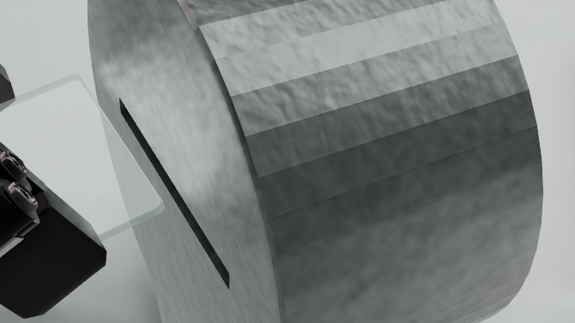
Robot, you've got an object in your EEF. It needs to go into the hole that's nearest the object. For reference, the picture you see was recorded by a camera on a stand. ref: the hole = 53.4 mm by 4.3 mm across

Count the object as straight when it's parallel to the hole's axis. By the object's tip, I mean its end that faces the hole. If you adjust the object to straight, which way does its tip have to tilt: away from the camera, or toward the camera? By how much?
Away from the camera, 6 degrees

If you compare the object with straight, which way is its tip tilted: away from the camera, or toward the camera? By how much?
Toward the camera, 6 degrees

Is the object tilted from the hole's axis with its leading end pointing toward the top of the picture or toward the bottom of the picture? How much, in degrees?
Up, 8°

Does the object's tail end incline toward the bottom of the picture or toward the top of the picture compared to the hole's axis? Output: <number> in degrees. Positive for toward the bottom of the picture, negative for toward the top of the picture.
8

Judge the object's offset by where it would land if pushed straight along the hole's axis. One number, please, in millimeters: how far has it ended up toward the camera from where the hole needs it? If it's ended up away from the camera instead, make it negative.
-17 mm

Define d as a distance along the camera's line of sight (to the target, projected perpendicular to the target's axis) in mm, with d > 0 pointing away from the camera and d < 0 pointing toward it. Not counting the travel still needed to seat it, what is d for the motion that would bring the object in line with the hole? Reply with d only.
-17

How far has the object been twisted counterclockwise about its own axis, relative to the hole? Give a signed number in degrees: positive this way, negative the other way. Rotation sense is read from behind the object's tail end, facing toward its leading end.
4

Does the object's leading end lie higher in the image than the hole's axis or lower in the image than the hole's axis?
Higher
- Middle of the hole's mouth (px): (168, 184)
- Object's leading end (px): (118, 134)
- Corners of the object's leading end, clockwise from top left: (78, 72), (164, 203), (166, 210), (80, 78)
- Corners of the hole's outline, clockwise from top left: (119, 96), (229, 274), (229, 290), (120, 112)
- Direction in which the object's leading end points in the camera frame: [0.85, -0.41, 0.33]
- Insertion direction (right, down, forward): [0.86, -0.27, 0.43]
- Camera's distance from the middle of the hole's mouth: 16.7 cm
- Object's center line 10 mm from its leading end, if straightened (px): (70, 148)
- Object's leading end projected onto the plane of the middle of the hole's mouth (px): (130, 131)
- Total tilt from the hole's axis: 10°
